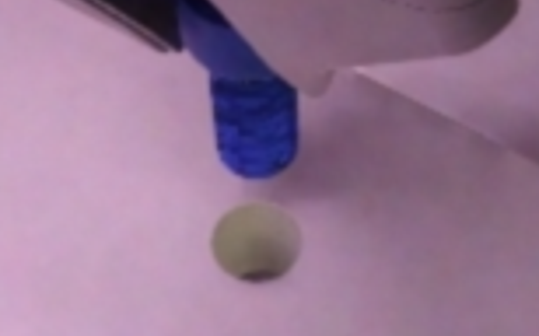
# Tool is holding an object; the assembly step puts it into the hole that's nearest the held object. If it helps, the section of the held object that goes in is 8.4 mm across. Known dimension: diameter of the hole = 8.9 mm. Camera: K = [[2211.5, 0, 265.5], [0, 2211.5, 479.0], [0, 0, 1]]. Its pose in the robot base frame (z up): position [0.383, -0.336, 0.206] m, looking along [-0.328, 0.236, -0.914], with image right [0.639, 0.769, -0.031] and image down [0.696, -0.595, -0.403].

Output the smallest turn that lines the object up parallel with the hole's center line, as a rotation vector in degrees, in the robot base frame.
[0, 0, 0]

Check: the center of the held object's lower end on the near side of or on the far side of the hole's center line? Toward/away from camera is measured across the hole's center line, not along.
Far side

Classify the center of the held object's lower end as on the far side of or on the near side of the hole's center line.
Far side

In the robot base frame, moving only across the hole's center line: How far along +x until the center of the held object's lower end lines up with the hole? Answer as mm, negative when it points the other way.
6.8

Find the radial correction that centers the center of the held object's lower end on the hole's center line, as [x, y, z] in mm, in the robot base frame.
[6.8, -5.9, 0.0]

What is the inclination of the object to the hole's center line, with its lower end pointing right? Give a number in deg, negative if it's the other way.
0

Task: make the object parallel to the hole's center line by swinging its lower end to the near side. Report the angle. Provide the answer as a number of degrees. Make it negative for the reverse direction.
0
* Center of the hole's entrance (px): [257, 241]
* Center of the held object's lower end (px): [257, 143]
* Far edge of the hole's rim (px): [254, 201]
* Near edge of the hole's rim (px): [259, 280]
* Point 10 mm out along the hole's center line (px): [253, 188]
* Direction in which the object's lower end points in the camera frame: [0.03, 0.40, 0.91]
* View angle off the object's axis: 33 deg
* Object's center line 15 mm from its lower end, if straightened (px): [252, 56]
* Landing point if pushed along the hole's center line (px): [258, 163]
